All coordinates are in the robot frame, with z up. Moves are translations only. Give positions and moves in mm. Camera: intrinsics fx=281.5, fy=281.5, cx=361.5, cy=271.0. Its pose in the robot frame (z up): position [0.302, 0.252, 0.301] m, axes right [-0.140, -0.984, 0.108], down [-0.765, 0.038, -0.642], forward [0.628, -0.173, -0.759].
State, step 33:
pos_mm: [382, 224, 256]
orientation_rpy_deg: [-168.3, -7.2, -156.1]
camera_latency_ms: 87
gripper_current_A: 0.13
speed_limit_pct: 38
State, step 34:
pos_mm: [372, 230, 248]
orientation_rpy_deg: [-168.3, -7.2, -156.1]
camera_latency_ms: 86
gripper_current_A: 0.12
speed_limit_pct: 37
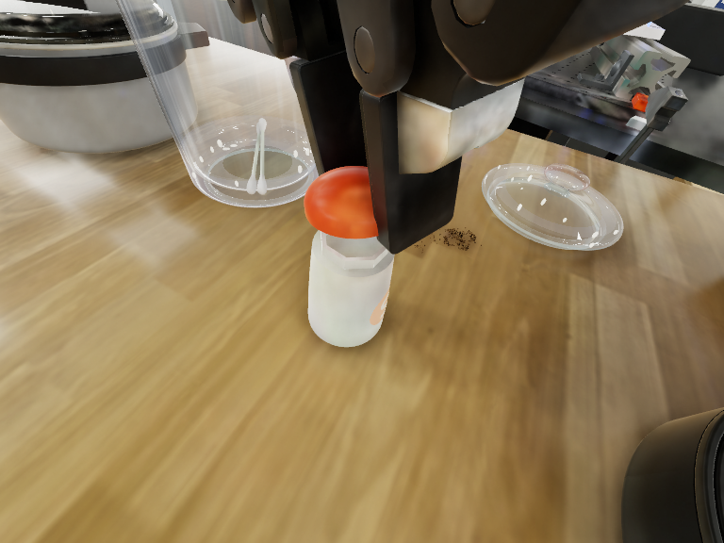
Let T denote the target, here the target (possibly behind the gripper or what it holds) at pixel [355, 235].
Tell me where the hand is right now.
[372, 230, 248]
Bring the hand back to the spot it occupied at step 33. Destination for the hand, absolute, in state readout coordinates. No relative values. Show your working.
Now at [372, 230, 248]
Move by [10, -6, 8]
x: 372 + 10 = 382
y: 230 - 6 = 224
z: 248 + 8 = 256
Final answer: [382, 224, 256]
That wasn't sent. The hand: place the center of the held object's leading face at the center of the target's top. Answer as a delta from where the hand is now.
[1, -1, -12]
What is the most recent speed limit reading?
37%
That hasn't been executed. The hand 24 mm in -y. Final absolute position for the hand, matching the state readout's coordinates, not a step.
[372, 206, 248]
